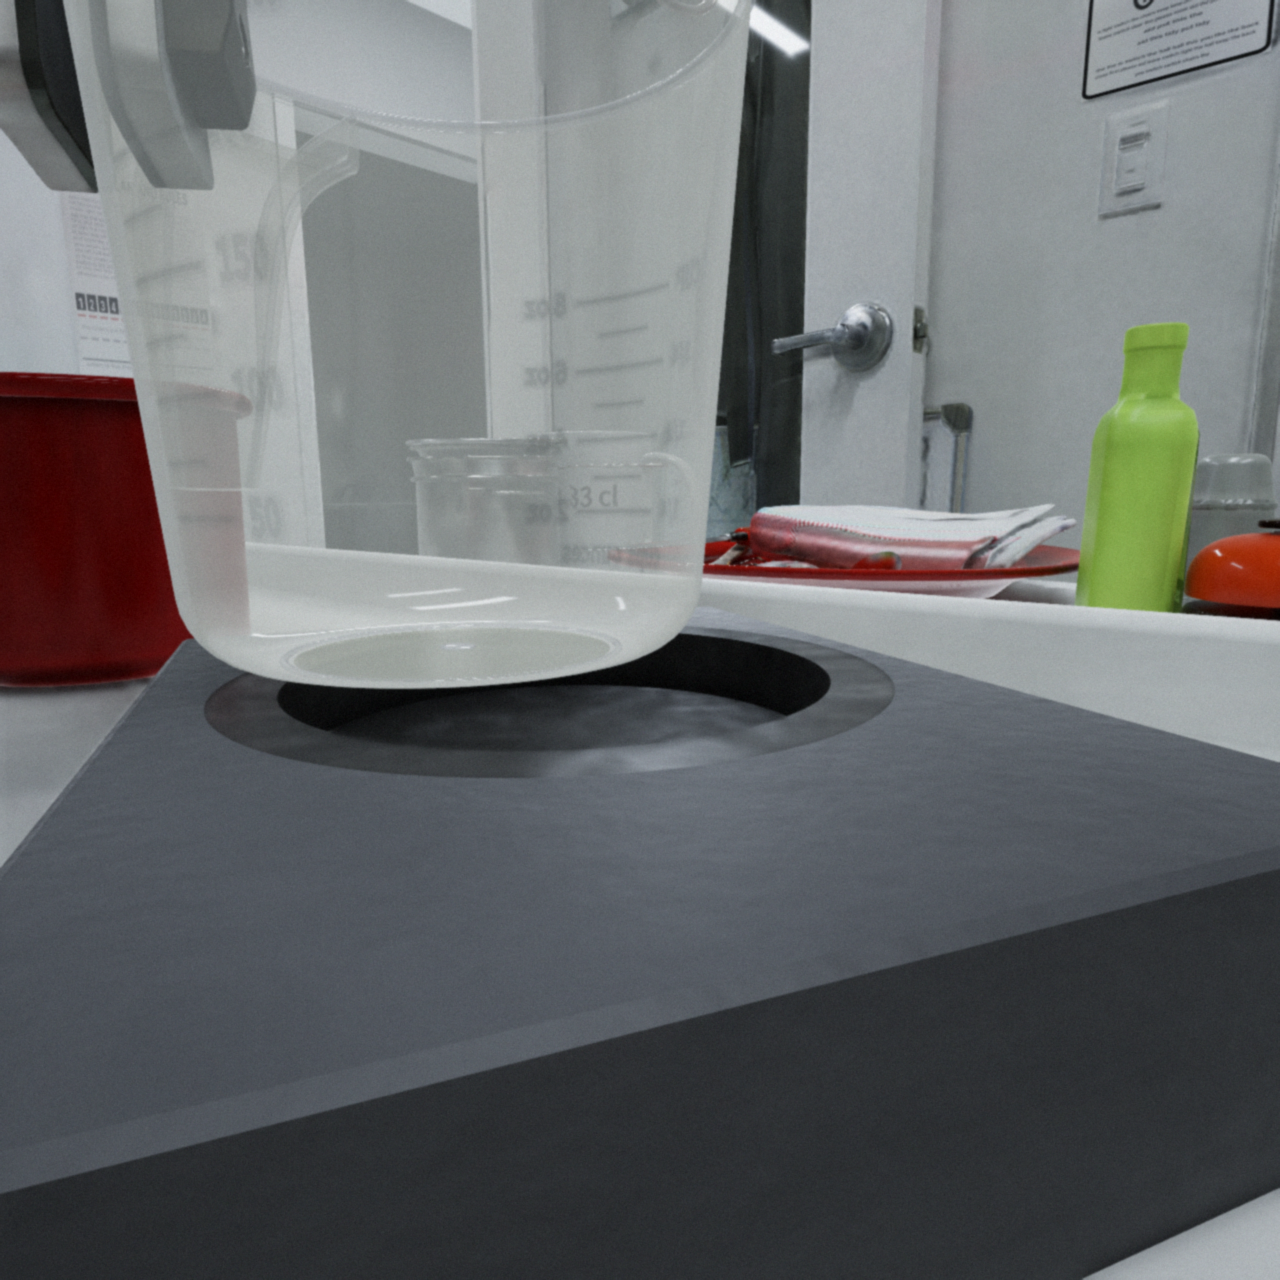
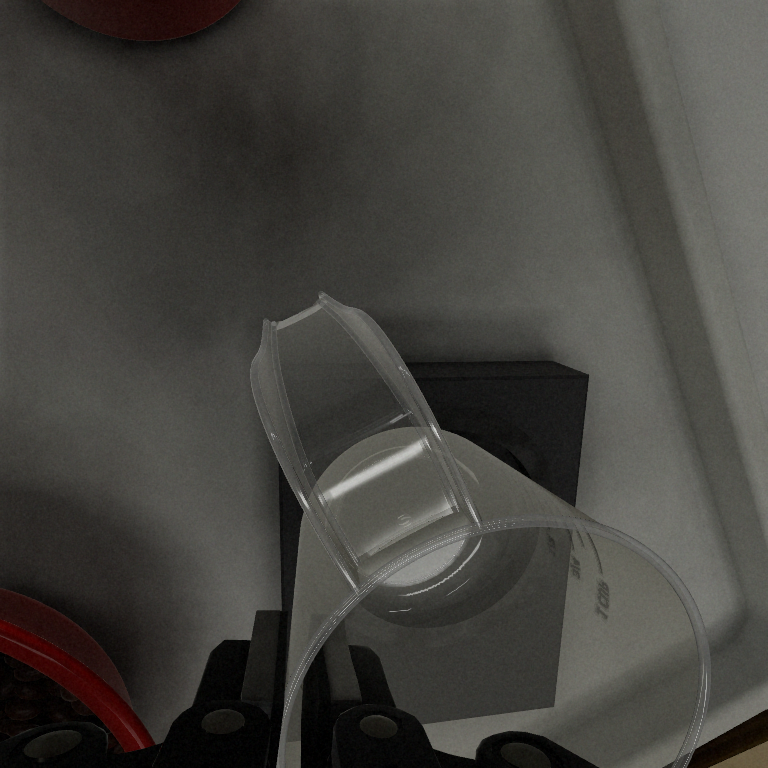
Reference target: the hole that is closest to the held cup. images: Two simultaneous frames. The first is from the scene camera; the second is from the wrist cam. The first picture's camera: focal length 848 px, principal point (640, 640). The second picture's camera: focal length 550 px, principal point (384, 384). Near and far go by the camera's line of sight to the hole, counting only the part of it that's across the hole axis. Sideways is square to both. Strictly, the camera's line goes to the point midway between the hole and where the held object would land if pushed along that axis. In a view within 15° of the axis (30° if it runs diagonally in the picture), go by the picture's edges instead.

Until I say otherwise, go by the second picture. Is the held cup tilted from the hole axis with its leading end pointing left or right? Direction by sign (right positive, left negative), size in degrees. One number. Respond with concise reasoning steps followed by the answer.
Leading end at (403, 519)
50 mm back along its center line: (449, 611)
If it were straight, that would be at (448, 614)
The difference has a component of 2.2 px right
At about 4.18 px/mm, that's 2.2 / 4.18 = 0.5 mm
Its tail end leans asin(0.5 / 50) = 1° that way, so its leading end points left
=> -1

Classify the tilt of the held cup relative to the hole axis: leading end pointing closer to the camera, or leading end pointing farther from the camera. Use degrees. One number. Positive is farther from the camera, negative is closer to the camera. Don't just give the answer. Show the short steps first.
If it were straight, the held cup would be seen about 29° from end-on
It's seen about 29° from end-on
Its tail end leans 29 - 29 = 0°
=> 0

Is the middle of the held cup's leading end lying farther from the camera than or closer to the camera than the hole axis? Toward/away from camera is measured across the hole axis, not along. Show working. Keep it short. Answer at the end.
The second picture: leading end at (403, 519), hole at (439, 533)
The first picture: leading end at (457, 653), hole at (561, 671)
Let g be the gap along the axis, d the offset away from the second picture's camera, and s the offset to the right in the second picture
s ≈ -8.3 mm
In the second picture it looks -9.4 mm out along the axis: 0.53 g + 0.85 d + 0.03 s = -9.4
In the first picture it looks 2.9 mm out along the axis: 0.98 g - 0.15 d + 0.14 s = 2.9
Solving: g = 2.3 mm, d = -12.2 mm
=> closer
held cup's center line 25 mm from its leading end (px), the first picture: (450, 472)
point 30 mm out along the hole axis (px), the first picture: (556, 450)
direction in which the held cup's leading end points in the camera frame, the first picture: [0.01, 0.99, 0.16]
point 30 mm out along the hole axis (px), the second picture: (468, 583)
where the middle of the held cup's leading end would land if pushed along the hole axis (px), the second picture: (402, 516)
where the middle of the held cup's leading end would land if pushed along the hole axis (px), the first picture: (458, 669)
